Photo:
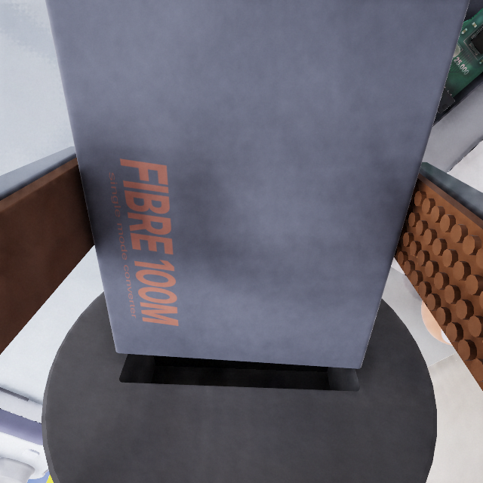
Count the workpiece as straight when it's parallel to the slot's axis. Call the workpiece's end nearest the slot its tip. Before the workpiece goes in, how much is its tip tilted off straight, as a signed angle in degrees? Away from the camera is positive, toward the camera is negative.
-5.5°

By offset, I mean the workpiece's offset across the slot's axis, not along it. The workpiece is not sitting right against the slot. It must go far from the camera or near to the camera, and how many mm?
Far from the camera, by 3.0 mm.

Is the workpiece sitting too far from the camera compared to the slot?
No

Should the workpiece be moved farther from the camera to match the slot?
Yes
